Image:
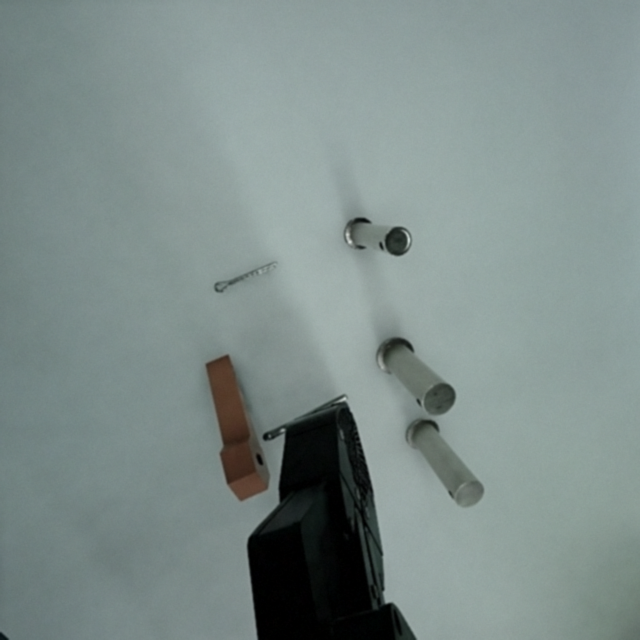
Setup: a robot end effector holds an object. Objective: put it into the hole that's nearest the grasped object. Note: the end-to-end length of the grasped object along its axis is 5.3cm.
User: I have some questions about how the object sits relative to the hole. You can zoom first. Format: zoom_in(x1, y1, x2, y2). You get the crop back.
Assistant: zoom_in(210, 400, 310, 500)
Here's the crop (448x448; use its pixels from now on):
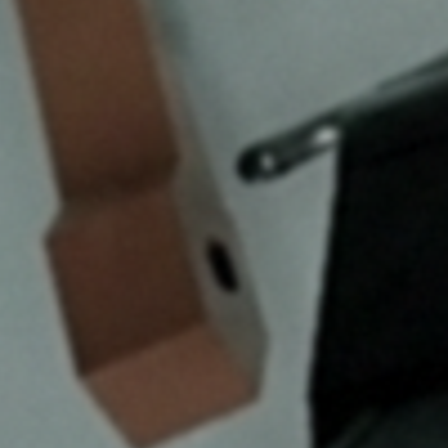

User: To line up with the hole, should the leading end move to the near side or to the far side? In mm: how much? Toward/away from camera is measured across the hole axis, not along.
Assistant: Hard to tell from this view: somewhere between 5.0 mm to the near side and 5.0 mm to the far side. I'd look again from closer, or from another side.

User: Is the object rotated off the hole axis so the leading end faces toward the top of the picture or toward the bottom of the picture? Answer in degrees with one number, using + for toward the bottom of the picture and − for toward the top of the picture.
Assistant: 3.2

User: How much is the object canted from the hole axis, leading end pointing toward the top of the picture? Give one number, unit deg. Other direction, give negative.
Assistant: -3.2

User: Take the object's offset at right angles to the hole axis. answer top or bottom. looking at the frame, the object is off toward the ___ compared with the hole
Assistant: top

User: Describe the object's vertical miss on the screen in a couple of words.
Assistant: Too far up

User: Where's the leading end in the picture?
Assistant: (239,174)

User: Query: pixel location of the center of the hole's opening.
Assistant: (221,265)

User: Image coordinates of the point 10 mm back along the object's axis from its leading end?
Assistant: (310,138)

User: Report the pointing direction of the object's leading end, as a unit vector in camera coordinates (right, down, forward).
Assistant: [-0.90, 0.44, -0.07]

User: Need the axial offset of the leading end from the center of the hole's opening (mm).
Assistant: 5.3 mm

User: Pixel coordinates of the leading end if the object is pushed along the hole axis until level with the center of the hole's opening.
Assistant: (200,191)

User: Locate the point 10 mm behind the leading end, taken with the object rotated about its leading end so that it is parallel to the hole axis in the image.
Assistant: (312,143)
